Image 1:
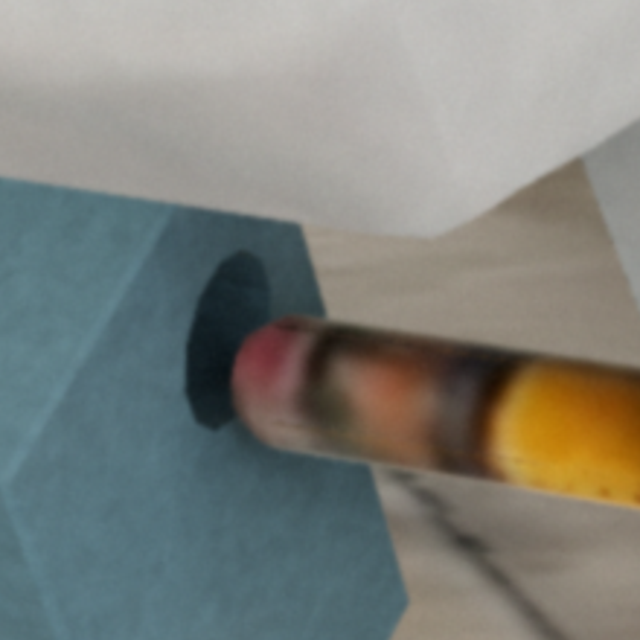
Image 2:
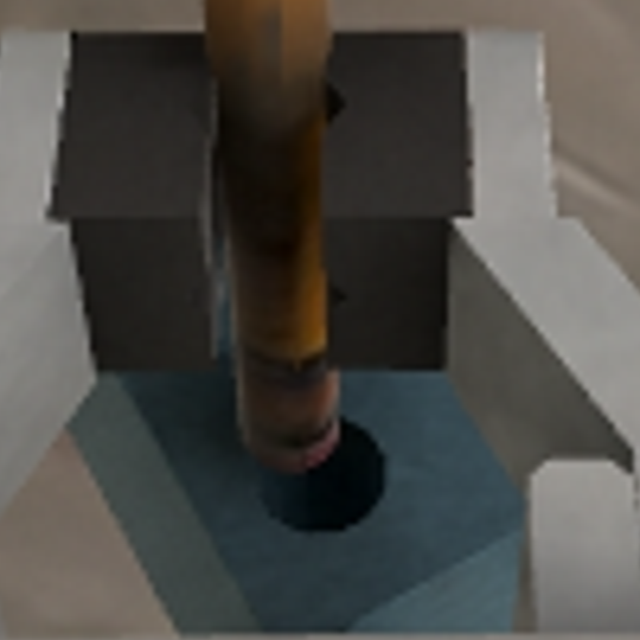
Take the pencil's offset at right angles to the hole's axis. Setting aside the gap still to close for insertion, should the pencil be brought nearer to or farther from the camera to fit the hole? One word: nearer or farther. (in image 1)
nearer
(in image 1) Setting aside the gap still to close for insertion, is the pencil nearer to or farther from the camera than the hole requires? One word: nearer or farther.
farther
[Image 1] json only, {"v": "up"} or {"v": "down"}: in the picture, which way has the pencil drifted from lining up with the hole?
{"v": "down"}
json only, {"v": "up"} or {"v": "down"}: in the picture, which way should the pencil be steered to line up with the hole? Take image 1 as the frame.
{"v": "up"}
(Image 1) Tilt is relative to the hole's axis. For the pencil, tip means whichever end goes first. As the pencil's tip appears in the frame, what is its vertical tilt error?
Tip tilted down
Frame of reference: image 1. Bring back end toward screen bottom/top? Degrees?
Toward screen bottom, 3°
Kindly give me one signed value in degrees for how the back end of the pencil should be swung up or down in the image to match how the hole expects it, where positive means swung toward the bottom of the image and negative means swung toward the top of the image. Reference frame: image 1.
+3°
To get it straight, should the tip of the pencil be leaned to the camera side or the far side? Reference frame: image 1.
Lean it 2° to the camera side.
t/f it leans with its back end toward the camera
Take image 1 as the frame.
true
